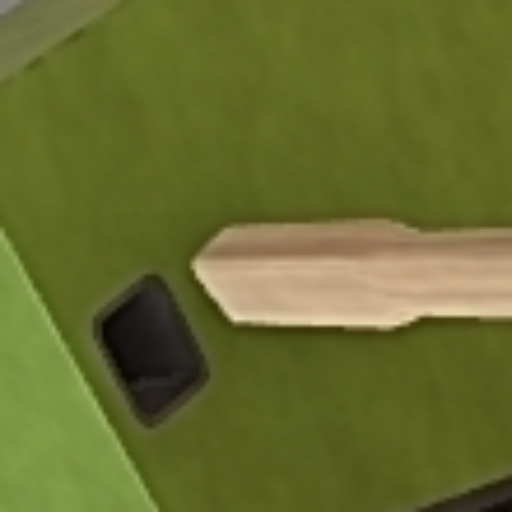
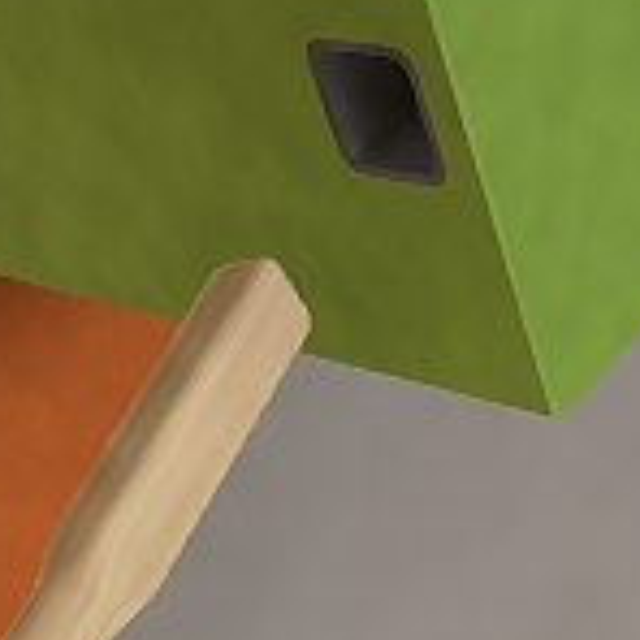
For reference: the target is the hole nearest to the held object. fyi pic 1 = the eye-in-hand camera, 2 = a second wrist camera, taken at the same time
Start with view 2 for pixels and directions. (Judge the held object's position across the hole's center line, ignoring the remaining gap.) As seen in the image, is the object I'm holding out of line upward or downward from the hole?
downward
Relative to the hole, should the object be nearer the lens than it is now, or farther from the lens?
Nearer
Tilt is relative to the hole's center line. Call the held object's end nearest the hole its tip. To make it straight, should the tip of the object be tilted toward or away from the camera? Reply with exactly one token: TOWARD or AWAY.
TOWARD
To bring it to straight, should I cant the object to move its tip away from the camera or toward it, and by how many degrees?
Tip toward the camera, 11°
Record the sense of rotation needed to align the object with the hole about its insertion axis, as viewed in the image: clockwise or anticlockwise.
clockwise
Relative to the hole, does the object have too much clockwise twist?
No.
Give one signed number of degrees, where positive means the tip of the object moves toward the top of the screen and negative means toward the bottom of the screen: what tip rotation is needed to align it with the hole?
-11
